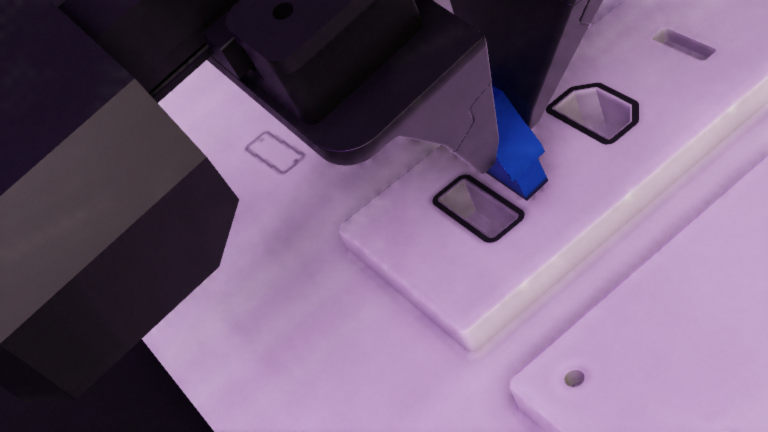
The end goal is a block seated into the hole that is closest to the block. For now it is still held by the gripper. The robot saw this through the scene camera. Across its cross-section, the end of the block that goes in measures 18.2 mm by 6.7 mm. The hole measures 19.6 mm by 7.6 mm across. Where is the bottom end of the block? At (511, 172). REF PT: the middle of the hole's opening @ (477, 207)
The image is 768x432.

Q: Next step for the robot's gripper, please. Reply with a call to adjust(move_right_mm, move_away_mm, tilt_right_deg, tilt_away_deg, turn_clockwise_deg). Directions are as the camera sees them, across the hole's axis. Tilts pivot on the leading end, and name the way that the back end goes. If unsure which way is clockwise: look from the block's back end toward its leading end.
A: adjust(-9.8, -3.4, 4, 4, 0)
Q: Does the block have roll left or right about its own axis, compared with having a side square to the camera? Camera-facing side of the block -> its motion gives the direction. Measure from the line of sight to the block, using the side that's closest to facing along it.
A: Right
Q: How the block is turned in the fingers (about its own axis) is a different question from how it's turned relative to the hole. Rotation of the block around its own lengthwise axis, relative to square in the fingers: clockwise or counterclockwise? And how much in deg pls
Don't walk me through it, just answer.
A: 1° clockwise
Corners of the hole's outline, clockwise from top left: (438, 199), (463, 179), (517, 216), (491, 237)
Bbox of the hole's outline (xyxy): [438, 179, 517, 237]
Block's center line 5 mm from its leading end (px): (503, 158)
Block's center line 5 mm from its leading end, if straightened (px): (505, 156)
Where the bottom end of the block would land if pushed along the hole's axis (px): (514, 181)
